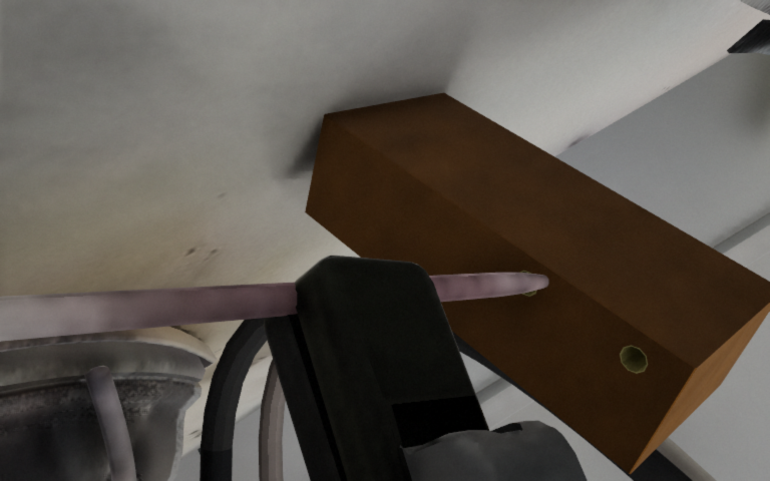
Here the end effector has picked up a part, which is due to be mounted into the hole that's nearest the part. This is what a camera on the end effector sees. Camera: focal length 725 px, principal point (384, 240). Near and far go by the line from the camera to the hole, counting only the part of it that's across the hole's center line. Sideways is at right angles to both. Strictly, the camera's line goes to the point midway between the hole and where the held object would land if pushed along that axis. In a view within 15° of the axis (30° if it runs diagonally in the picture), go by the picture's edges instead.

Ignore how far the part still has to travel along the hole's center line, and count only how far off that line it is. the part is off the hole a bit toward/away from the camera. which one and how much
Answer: toward, 6.8 mm
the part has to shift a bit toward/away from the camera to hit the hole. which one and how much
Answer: away, 6.8 mm
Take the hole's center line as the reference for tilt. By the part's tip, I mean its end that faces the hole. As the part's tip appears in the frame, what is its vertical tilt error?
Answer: Tip tilted down
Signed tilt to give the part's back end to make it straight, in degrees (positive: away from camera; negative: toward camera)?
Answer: +8°
